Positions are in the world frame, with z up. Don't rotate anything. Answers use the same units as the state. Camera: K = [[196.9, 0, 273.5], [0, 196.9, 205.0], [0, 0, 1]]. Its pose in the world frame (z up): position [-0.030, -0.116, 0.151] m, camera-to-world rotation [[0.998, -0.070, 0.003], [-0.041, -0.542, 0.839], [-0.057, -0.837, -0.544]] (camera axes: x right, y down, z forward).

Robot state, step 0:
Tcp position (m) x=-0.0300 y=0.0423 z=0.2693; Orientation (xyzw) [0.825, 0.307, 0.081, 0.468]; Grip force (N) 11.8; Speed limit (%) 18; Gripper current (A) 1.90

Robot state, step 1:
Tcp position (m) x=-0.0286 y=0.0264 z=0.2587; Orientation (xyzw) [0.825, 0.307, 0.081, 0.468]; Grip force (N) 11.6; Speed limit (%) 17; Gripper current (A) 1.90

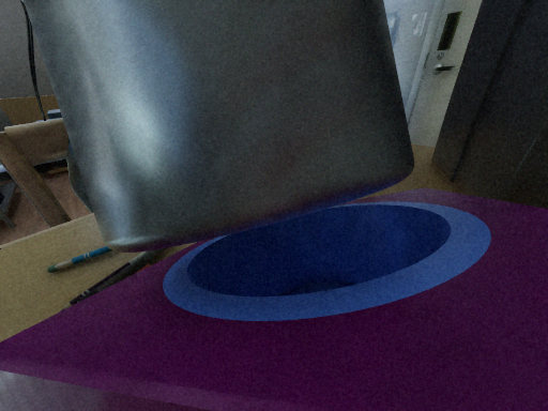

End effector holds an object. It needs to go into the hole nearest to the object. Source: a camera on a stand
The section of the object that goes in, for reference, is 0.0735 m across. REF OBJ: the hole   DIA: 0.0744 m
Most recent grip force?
11.6 N

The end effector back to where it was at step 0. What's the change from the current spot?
x=-0.0014 y=0.0159 z=0.0106
